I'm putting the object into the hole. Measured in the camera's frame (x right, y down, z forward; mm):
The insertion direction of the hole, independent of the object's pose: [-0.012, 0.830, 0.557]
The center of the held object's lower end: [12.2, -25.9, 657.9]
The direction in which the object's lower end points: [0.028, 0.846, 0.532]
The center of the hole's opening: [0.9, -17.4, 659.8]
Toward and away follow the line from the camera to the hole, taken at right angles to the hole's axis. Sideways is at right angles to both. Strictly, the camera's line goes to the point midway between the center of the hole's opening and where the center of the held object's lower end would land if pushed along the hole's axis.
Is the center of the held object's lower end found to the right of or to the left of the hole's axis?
Right
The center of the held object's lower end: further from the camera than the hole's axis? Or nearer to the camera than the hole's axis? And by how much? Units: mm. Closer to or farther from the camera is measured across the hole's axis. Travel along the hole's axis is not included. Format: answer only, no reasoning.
3.4 mm further
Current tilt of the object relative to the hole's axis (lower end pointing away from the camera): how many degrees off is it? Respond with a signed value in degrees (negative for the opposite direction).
-2
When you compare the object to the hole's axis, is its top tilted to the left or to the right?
Left
